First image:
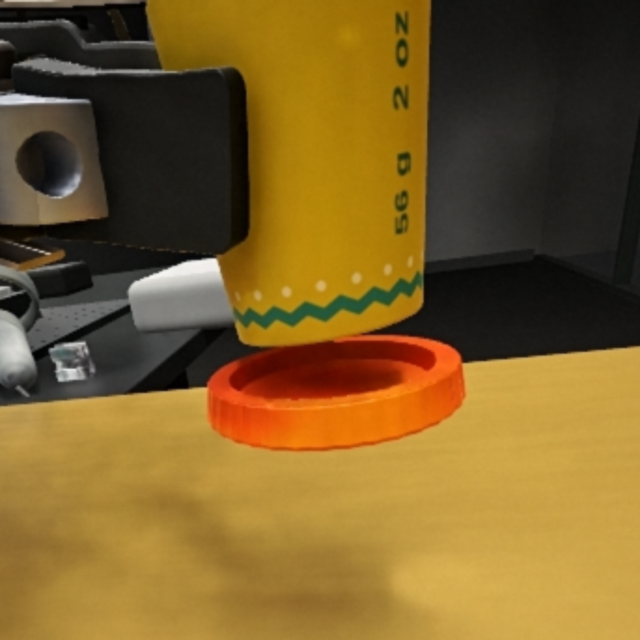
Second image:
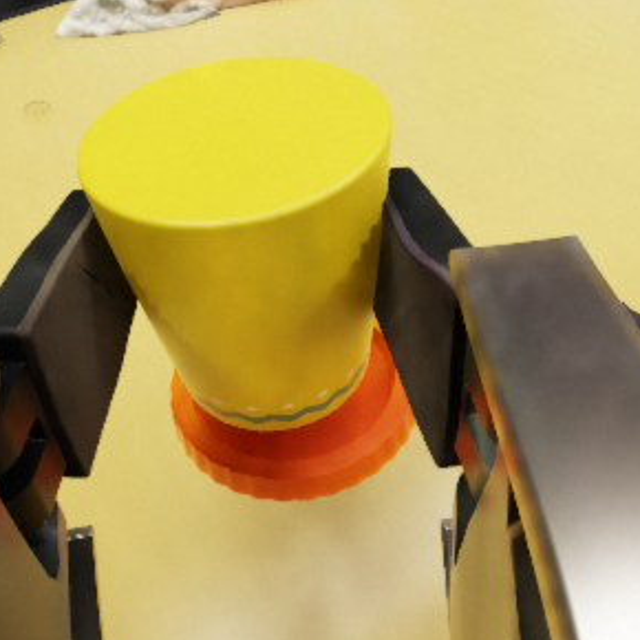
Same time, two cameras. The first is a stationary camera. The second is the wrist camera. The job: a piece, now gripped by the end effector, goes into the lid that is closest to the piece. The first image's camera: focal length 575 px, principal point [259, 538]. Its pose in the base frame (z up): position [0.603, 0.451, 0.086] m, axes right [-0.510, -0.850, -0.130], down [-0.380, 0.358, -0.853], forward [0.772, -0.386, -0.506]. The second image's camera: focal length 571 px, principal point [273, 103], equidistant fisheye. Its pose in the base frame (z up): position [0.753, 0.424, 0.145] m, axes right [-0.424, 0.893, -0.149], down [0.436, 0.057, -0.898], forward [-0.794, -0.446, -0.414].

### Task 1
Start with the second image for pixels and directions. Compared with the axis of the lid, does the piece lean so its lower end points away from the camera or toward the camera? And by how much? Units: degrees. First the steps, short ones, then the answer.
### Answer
If it were straight, the piece would be seen about 41° from end-on
It's seen about 38° from end-on
Its back end leans 41 - 38 = 3° toward the camera, so its lower end points away from the camera
=> away, 3°
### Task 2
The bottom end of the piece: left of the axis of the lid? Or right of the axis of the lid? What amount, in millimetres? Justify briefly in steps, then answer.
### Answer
Lower end at [274, 351], lid at [291, 372]
Gap along the axis ≈ 7.8 mm
Pushed straight in, it lands at [280, 376]
Its miss has a component of 11.4 px left
Scale that way ≈ 5.23 px/mm
Offset = 11.4 / 5.23 = 2.2 mm
=> left, 2.2 mm
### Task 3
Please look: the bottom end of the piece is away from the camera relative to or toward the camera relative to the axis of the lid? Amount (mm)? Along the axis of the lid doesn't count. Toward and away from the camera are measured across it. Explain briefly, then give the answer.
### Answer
The second image: lower end at [274, 351], lid at [291, 372]
The first image: lower end at [328, 320], lid at [329, 365]
Let g be the gap along the axis, d the offset away from the second image's camera, and s the offset to the right in the second image
s ≈ -2.2 mm
In the second image it looks 4.5 mm out along the axis: 0.63 g + 0.78 d + 0.01 s = 4.5
In the first image it looks 8.1 mm out along the axis: 0.97 g - 0.08 d - 0.24 s = 8.1
Solving: g = 7.8 mm, d = -0.5 mm
=> toward, 0.5 mm
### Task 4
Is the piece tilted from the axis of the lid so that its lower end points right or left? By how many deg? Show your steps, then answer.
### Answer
Lower end at [274, 351]
30 mm back along its center line: [250, 230]
If it were straight, that would be at [244, 223]
The difference has a component of 4.3 px right
At about 6.67 px/mm, that's 4.3 / 6.67 = 0.6 mm
Its back end leans asin(0.6 / 30) = 1° that way, so its lower end points left
=> left, 1°
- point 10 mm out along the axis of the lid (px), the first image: [326, 310]
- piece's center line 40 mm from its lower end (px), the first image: [293, 53]
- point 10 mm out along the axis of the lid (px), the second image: [284, 339]
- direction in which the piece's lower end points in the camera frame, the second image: [0.12, 0.88, 0.47]
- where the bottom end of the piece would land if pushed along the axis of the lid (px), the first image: [331, 362]
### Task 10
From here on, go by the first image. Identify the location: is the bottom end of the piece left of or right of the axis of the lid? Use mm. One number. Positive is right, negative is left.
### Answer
0.3
